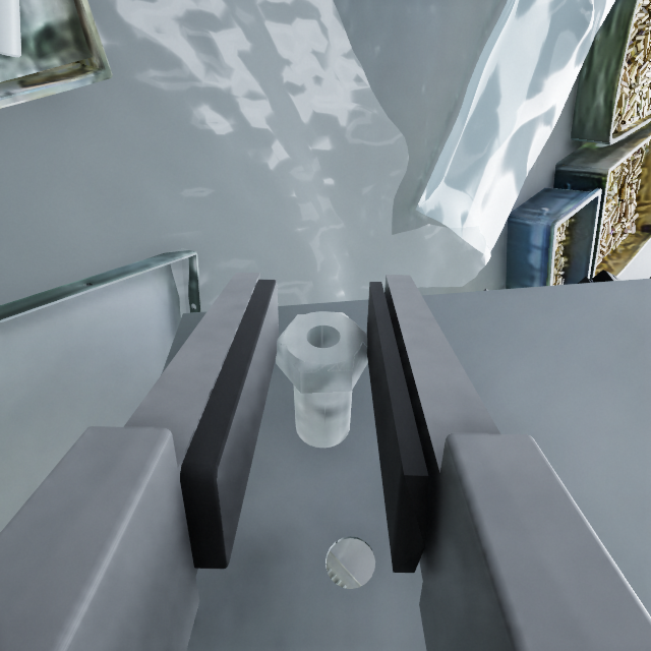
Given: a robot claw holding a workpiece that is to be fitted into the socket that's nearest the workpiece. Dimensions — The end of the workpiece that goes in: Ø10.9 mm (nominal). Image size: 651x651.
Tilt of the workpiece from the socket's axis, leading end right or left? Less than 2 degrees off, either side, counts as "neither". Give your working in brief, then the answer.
Leading end at (322, 427)
20 mm back along its center line: (323, 357)
If it were straight, that would be at (309, 361)
The difference has a component of 14.1 px right
At about 5.68 px/mm, that's 14.1 / 5.68 = 2.5 mm
Its tail end leans asin(2.5 / 20) = 7° that way, so its leading end points left
Answer: left

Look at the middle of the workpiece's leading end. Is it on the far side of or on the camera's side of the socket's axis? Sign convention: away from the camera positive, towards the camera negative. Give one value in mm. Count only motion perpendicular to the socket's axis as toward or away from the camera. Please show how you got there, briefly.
Leading end at (322, 427), socket at (350, 561)
Gap along the axis ≈ 32.0 mm
Pushed straight in, it lands at (337, 501)
Its miss has a component of 61.8 px away from the camera
Scale that way ≈ 4.17 px/mm
Offset = 61.8 / 4.17 = 14.8 mm
Answer: 14.8
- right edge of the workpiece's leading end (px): (349, 423)
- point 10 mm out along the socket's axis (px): (346, 543)
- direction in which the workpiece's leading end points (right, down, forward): [-0.01, 0.76, 0.65]
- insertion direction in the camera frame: [0.11, 0.73, 0.68]
